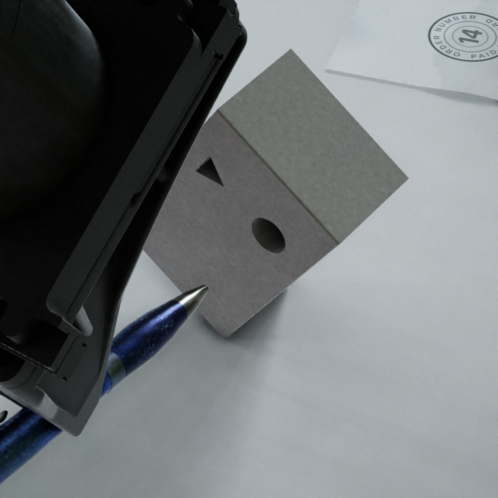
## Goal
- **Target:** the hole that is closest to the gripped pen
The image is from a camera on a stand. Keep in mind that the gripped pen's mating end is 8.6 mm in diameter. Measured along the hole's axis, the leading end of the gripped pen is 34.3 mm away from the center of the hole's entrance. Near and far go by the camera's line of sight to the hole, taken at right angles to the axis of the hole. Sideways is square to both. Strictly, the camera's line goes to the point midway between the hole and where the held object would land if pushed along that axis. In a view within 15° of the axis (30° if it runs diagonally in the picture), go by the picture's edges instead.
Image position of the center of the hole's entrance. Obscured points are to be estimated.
[268, 235]

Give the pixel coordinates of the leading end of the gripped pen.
[205, 288]

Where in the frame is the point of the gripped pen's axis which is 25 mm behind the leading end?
[153, 330]

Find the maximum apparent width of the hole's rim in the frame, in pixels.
42 px

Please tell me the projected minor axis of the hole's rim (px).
24 px

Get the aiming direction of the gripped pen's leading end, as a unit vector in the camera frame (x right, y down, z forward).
[0.56, -0.45, 0.70]

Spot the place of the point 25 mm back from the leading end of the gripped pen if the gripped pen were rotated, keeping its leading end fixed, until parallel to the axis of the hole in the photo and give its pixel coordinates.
[149, 339]

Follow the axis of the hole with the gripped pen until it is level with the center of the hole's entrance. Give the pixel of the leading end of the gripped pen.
[277, 223]

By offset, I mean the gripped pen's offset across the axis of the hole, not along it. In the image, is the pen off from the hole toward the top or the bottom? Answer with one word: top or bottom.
top

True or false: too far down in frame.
False

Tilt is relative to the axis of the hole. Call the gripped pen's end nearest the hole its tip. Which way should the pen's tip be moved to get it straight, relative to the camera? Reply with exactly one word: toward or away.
toward

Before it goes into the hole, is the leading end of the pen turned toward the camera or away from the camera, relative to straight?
away

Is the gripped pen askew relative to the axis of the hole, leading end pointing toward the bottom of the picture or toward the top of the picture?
Down

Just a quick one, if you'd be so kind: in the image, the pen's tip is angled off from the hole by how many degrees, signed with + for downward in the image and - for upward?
+2.3°

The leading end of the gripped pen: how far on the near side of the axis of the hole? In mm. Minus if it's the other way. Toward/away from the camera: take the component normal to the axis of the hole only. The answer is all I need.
7.7
